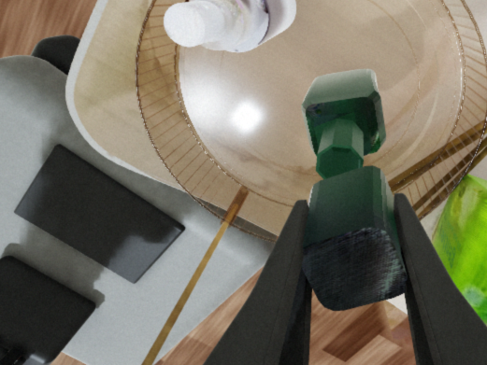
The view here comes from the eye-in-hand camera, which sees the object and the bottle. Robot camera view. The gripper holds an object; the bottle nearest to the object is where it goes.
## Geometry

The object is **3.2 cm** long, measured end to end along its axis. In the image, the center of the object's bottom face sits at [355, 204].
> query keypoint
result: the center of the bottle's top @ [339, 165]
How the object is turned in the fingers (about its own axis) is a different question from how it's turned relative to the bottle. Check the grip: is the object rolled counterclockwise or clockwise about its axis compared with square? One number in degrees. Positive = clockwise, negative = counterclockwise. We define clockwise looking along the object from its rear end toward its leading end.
-16

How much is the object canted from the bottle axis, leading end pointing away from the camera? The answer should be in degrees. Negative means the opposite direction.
4

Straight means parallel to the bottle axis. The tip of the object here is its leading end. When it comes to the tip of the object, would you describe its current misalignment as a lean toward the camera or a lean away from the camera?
Away

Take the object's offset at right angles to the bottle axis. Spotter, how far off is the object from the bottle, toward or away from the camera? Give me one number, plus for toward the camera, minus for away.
+0.8 mm

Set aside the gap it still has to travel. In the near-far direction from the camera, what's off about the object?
It's too near the camera.

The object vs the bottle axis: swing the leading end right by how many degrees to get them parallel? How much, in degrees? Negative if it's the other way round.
-1

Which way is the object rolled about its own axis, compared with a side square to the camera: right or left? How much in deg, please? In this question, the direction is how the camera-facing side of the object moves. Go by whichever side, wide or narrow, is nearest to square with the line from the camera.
22° left

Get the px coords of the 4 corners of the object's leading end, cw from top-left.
[305, 185], [379, 161], [404, 223], [333, 243]

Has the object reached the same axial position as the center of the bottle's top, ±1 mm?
No

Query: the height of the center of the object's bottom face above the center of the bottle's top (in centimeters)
2.82

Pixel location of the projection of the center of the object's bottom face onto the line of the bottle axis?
[335, 204]

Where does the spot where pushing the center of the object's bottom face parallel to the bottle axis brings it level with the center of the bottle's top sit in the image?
[356, 165]

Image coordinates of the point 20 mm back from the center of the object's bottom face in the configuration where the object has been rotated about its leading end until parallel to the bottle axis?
[354, 244]
